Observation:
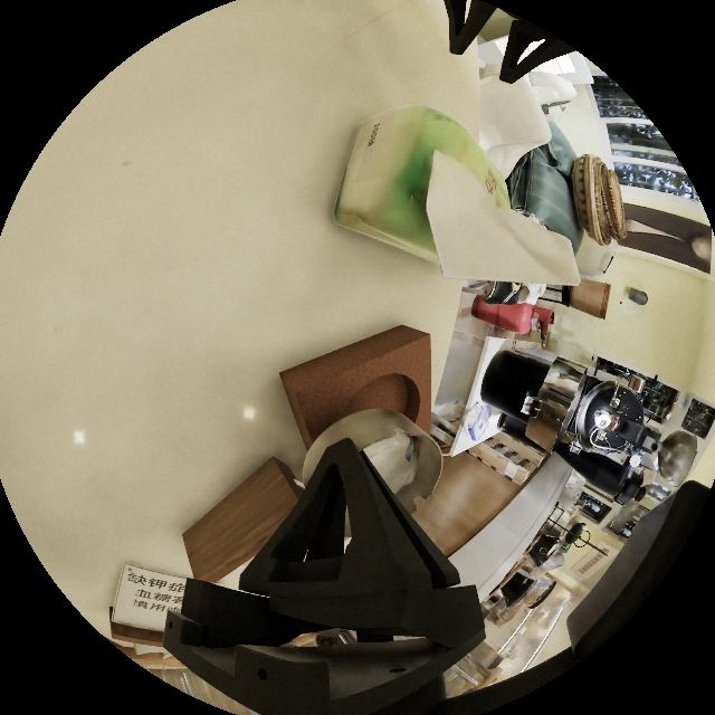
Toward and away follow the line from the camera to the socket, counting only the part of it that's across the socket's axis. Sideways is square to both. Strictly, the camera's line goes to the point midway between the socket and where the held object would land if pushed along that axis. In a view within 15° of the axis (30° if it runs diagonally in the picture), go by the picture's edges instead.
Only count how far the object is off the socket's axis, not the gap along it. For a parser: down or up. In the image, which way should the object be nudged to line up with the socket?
up
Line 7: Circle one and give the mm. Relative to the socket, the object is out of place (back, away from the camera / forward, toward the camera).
Forward, toward the camera, 19 mm
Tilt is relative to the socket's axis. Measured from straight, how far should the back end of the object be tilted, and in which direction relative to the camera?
8°, away from the camera
